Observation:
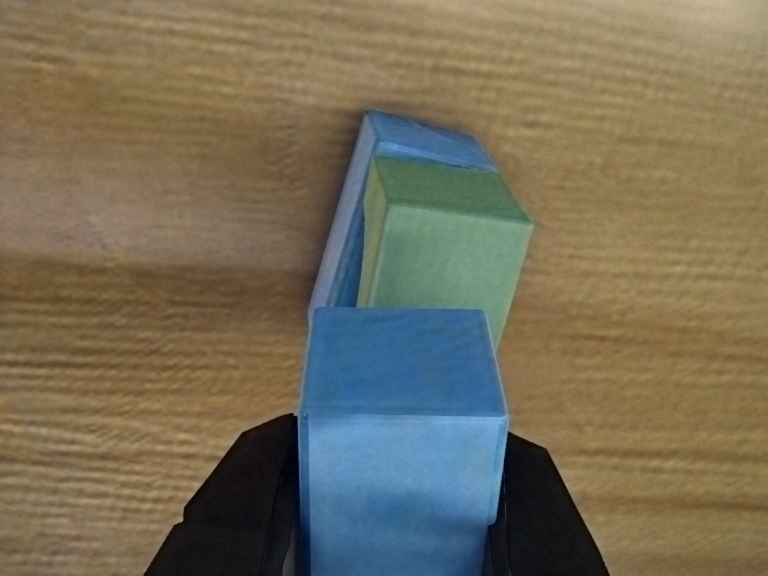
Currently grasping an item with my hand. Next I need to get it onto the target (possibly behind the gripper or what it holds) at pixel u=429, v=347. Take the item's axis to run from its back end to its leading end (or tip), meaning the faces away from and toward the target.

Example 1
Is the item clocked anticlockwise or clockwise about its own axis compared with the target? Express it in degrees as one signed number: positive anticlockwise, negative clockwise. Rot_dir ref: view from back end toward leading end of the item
10
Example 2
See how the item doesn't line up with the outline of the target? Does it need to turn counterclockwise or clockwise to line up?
clockwise
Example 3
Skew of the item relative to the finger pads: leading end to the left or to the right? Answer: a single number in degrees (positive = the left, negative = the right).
1
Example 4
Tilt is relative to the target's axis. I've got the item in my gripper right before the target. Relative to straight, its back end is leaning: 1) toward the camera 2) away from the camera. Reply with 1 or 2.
2
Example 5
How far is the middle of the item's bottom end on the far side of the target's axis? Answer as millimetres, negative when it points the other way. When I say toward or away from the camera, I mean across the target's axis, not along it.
2.0
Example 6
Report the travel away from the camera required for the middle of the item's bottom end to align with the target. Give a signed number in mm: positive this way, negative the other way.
-2.0
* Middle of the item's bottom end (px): (392, 444)
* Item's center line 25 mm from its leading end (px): (388, 548)
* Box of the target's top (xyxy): [333, 200, 537, 471]
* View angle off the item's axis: 40 degrees
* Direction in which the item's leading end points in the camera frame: [0.04, -0.49, 0.87]
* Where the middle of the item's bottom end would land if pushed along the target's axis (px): (381, 365)
